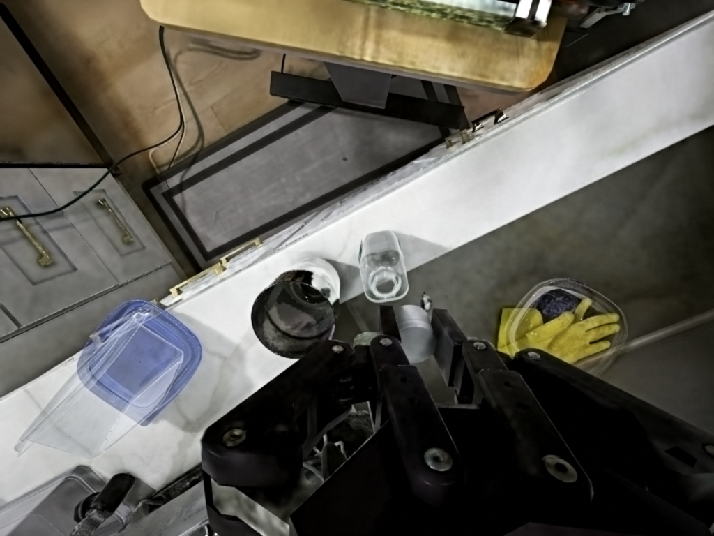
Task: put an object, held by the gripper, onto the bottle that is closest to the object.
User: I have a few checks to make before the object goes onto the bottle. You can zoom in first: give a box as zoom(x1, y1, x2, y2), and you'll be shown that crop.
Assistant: zoom(330, 250, 440, 360)
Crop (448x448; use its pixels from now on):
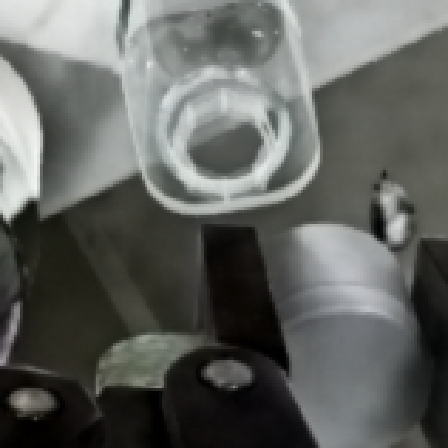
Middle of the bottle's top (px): [225, 157]
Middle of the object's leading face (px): [317, 295]
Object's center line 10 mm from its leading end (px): [328, 343]
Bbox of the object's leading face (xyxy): [229, 221, 404, 365]
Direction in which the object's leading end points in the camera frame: [0.00, -0.44, 0.90]
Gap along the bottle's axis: 53 mm
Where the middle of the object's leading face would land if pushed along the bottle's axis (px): [285, 154]
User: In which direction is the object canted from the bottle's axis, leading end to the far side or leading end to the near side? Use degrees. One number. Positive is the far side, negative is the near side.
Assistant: -10
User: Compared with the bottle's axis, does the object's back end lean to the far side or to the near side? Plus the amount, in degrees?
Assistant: Far side, 10 degrees
